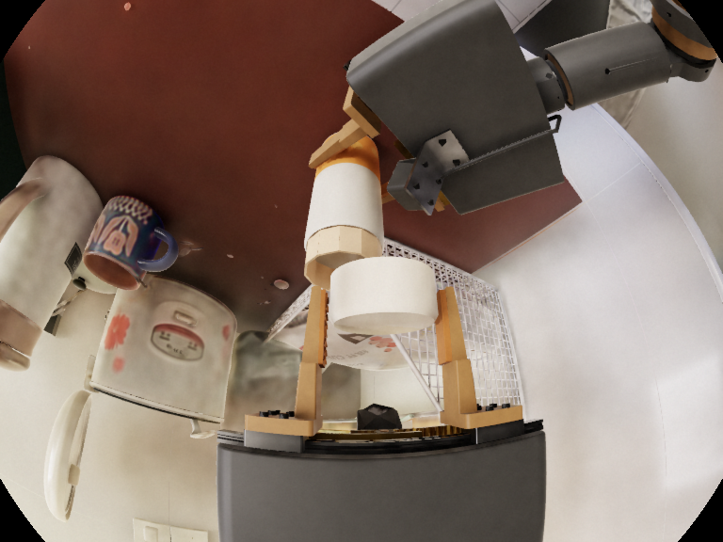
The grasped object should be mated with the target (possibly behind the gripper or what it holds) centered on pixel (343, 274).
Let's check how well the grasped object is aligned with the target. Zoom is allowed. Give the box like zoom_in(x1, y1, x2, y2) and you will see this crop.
zoom_in(270, 160, 550, 440)
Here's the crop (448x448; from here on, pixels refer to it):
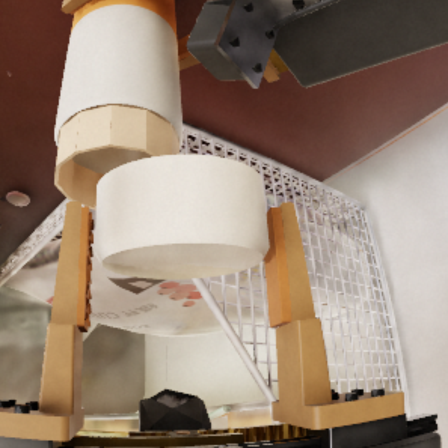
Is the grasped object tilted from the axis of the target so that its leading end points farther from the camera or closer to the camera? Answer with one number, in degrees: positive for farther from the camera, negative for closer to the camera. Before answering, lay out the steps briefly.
If it were straight, the grasped object would be seen about 59° from end-on
It's seen about 68° from end-on
Its rear end leans 68 - 59 = 9° farther from the camera, so its leading end points closer to the camera
=> -9
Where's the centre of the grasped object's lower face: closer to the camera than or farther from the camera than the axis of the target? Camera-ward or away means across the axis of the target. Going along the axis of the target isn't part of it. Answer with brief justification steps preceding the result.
Leading end at [180, 190], target at [116, 182]
Gap along the axis ≈ 17.7 mm
Pushed straight on, it lands at [178, 145]
Its miss has a component of 37.8 px closer to the camera
Scale that way ≈ 1.58 px/mm
Offset = 37.8 / 1.58 = 23.9 mm
=> Closer
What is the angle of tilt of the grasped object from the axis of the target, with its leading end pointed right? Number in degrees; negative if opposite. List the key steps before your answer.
Leading end at [180, 190]
20 mm back along its center line: [182, 253]
If it were straight, that would be at [182, 250]
The difference has a component of 0.7 px right
At about 3.41 px/mm, that's 0.7 / 3.41 = 0.2 mm
Its rear end leans asin(0.2 / 20) = 1° that way, so its leading end points left
=> -1
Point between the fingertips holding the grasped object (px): [181, 213]
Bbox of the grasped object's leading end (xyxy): [97, 154, 262, 216]
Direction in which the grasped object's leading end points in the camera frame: [-0.01, -0.92, 0.40]
